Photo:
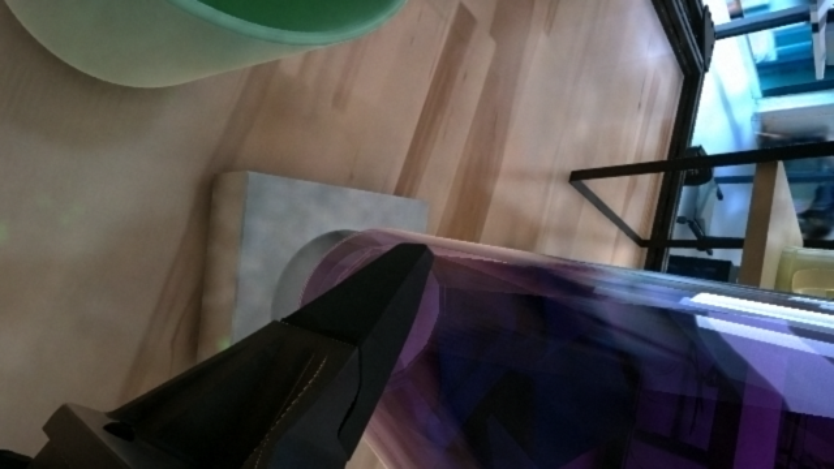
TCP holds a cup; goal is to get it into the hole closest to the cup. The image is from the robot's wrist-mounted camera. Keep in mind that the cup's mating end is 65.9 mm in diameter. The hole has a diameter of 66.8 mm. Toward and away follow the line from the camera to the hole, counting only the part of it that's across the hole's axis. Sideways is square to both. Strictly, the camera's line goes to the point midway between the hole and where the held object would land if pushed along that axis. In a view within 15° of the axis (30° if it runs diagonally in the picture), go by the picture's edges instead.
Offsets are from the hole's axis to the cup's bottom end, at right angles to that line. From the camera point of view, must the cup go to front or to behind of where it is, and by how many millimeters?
To behind, 7.6 mm

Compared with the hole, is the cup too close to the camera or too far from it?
Too close

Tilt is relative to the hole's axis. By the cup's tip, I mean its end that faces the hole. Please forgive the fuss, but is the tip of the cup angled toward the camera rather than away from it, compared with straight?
No

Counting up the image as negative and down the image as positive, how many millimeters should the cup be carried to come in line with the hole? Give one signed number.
+3.1 mm

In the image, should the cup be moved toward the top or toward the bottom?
Bottom

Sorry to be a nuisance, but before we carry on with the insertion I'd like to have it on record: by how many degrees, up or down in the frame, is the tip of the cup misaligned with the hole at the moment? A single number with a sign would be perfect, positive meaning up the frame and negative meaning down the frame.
+8°
